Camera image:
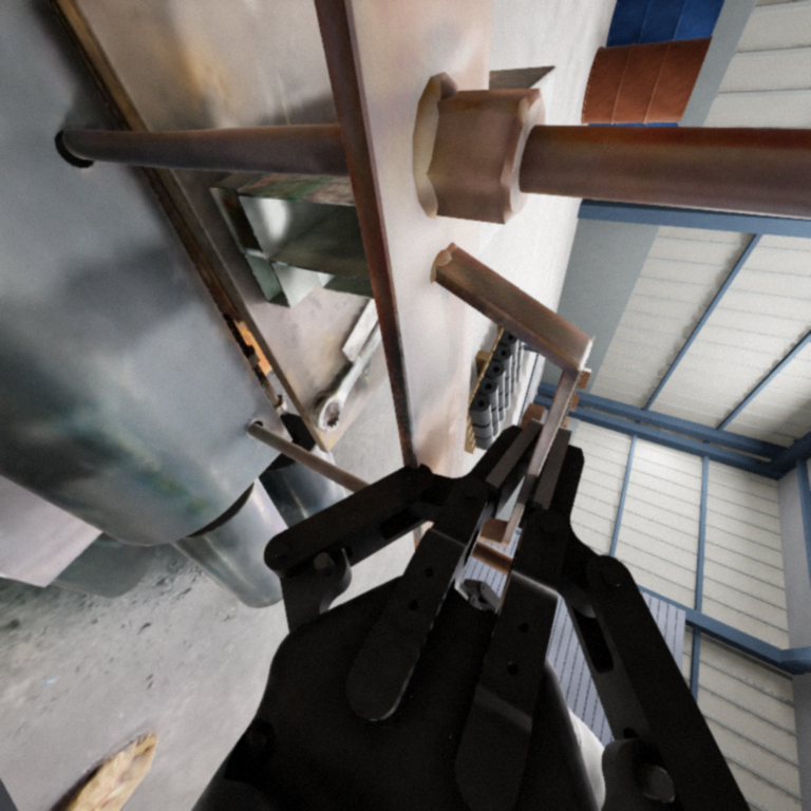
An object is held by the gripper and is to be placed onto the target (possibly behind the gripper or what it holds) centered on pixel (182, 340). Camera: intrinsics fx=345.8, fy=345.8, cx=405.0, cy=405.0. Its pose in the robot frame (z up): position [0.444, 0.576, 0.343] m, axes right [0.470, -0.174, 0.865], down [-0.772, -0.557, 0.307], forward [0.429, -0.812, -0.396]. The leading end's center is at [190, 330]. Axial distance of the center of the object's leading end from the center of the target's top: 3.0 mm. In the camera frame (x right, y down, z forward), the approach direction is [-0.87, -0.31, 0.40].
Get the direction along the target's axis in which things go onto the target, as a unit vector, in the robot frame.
[0.00, 0.00, -1.00]

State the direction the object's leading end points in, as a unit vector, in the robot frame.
[0.01, 0.01, -1.00]

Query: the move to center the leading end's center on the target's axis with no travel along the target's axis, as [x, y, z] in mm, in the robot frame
[-7.1, -3.0, 0.0]

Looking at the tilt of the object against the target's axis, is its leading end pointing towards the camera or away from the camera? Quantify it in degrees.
0 deg

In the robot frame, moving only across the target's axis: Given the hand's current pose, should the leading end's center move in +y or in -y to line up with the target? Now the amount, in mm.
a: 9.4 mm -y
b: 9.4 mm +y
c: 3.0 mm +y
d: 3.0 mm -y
d

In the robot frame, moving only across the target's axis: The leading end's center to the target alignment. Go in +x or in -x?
-x

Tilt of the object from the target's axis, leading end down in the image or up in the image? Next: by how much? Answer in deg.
1 deg up
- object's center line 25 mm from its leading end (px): [215, 340]
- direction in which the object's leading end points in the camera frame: [-0.86, -0.32, 0.39]
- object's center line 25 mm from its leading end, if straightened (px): [215, 339]
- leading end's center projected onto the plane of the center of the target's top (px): [187, 329]
